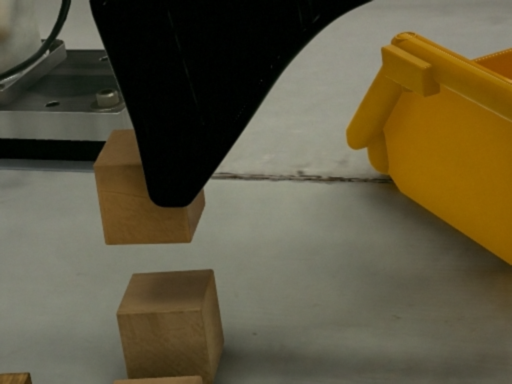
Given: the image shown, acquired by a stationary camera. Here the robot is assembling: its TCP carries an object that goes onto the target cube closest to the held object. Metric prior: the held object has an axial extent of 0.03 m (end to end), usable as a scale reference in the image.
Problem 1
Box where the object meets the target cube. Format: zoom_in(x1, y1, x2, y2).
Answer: zoom_in(70, 170, 260, 360)
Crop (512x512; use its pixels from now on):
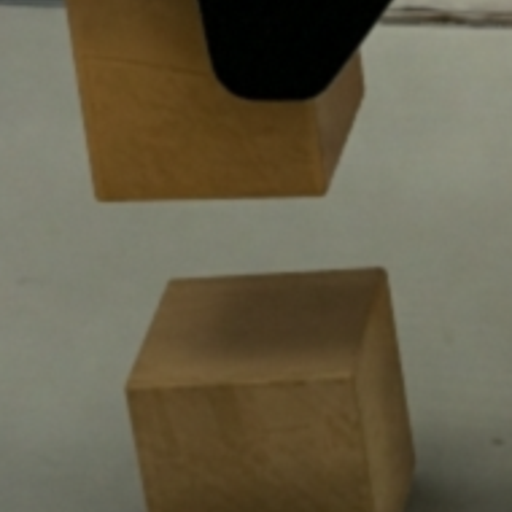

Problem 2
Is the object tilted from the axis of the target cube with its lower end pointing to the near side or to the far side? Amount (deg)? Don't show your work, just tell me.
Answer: 1° to the far side

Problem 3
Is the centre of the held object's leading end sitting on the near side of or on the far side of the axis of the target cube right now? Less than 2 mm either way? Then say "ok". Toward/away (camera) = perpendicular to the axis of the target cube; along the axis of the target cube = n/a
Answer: Far side

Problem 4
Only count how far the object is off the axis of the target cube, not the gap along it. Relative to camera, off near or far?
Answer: Far

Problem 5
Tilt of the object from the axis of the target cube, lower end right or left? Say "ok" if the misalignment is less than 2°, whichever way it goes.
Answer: ok

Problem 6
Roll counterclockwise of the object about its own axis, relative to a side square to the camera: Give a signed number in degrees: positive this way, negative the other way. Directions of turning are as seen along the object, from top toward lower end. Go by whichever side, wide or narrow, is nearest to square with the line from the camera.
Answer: -15

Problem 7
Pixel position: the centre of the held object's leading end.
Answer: (233, 148)

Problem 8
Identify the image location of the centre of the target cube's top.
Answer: (257, 323)

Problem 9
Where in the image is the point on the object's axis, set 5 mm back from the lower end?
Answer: (228, 113)

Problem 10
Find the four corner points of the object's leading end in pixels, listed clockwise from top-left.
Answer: (144, 100), (367, 94), (327, 199), (93, 205)

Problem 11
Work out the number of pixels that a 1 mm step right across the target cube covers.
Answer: 7.8

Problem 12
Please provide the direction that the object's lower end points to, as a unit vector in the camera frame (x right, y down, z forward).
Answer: [0.10, 0.90, 0.42]

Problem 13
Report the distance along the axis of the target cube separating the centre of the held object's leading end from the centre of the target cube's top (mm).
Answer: 23.2

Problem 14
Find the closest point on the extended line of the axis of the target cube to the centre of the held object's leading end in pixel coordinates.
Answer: (230, 160)

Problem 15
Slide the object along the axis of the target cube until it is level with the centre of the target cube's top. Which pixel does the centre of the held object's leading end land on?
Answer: (259, 310)
